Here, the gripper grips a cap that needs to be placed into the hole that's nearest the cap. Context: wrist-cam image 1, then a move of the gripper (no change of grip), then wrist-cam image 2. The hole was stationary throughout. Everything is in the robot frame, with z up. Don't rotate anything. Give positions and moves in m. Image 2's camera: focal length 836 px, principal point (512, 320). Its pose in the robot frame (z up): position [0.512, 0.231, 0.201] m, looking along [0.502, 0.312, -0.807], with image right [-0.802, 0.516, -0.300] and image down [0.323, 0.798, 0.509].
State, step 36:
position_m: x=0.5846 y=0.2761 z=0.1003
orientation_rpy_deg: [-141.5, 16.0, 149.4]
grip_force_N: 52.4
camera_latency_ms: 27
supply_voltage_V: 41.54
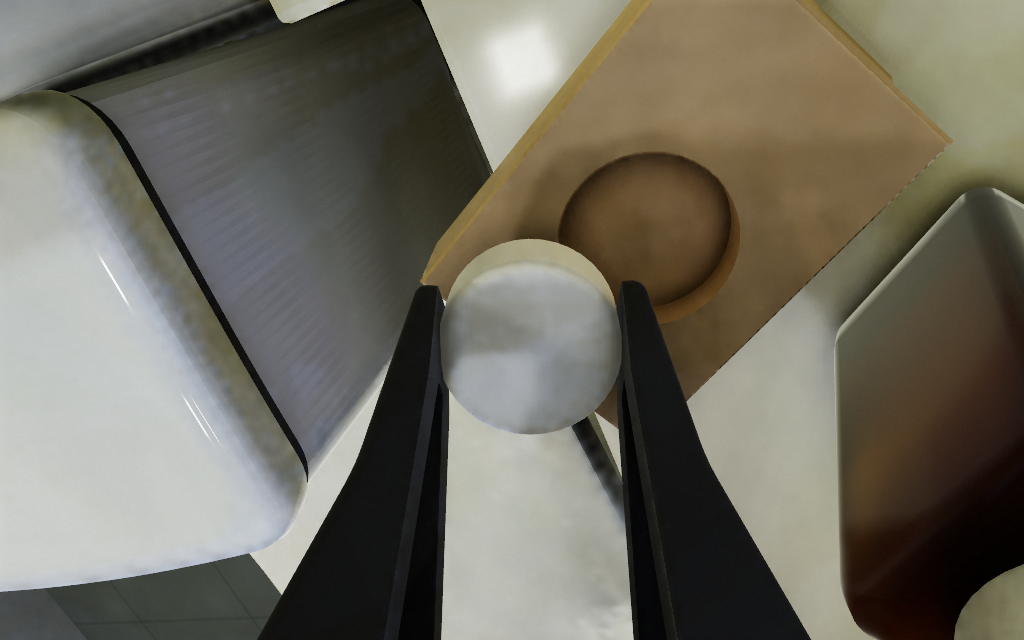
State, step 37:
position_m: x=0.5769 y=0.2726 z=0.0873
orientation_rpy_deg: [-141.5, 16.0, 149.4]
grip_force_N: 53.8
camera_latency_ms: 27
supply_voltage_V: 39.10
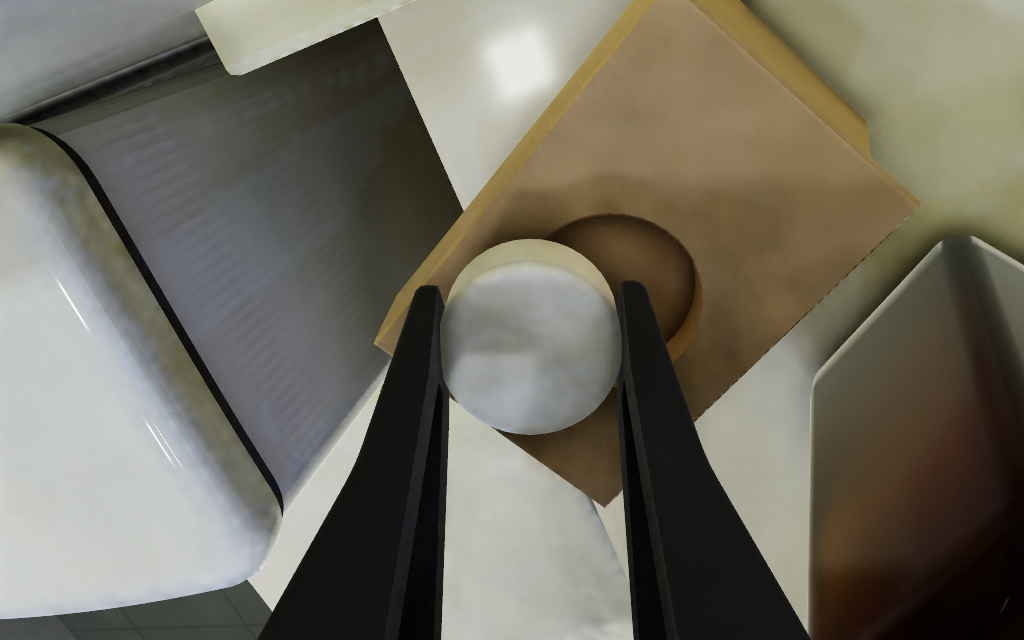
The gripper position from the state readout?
x=0.5769 y=0.2726 z=0.0873
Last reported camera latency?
27 ms
